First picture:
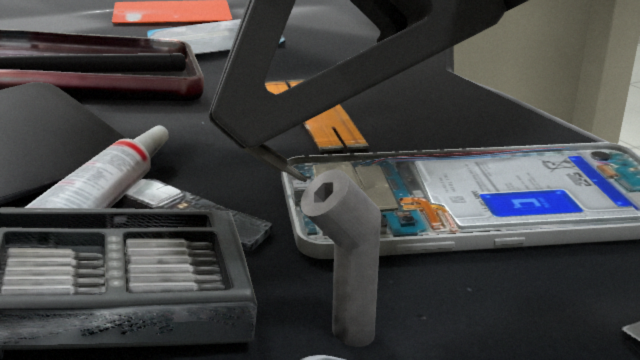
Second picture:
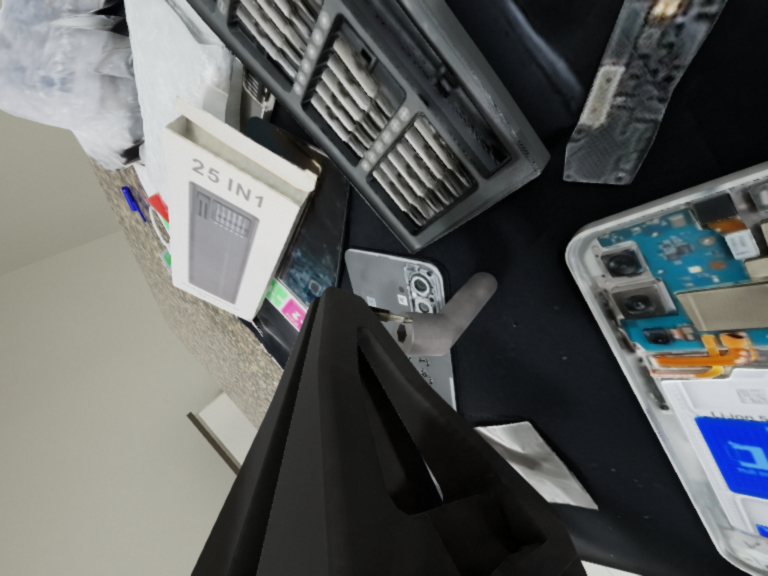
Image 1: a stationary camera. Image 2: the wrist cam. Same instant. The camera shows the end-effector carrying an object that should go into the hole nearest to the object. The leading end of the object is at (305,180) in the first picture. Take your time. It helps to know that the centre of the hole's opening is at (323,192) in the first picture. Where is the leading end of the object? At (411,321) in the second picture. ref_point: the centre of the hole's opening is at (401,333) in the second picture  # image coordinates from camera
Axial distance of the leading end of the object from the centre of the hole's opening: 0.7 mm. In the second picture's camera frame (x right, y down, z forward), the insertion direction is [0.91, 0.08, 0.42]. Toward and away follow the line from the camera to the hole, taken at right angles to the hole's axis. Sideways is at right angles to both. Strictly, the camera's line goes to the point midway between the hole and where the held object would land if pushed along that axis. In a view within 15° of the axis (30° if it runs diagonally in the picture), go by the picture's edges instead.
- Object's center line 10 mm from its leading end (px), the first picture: (281,164)

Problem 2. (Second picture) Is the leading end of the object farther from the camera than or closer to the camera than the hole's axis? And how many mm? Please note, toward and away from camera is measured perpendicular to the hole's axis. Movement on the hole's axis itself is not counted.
8.5 mm closer

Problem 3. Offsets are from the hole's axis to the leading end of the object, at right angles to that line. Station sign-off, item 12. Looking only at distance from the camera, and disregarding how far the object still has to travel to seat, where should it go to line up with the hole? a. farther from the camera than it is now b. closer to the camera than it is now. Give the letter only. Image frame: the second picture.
a

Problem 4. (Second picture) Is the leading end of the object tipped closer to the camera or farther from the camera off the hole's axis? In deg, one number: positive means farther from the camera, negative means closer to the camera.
-4

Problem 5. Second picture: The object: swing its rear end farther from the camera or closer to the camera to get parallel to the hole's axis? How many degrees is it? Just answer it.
4 deg closer
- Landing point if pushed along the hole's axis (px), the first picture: (307,181)
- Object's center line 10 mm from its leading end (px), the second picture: (385,315)
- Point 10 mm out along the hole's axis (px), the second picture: (377,332)
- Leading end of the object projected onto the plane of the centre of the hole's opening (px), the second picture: (413,321)
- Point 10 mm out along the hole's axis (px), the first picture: (302,171)

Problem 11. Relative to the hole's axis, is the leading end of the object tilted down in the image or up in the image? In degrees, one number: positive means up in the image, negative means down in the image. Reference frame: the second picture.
-9

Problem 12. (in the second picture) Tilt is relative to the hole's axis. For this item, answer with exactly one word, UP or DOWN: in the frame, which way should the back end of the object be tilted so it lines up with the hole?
DOWN

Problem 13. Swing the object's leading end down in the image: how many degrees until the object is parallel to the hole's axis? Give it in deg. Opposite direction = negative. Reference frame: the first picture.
10

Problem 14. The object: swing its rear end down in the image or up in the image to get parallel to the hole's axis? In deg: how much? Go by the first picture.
10 deg up
